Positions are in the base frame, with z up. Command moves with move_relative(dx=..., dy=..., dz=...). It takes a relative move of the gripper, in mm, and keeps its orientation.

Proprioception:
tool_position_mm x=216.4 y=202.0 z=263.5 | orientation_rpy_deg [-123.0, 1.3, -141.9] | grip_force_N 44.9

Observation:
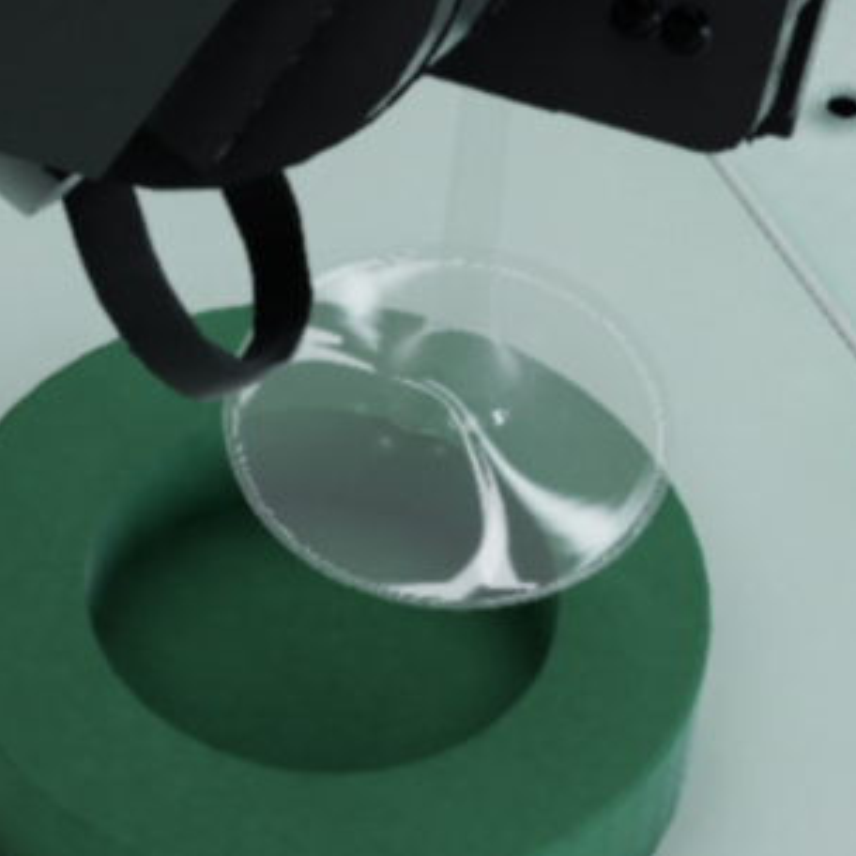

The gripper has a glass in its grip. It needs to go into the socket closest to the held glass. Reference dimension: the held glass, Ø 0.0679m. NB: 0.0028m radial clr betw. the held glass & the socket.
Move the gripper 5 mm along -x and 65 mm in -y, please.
move_relative(dx=-5.0, dy=-65.0, dz=0.0)
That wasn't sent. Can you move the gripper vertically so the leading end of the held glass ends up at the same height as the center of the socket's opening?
move_relative(dx=0.0, dy=0.0, dz=-37.0)
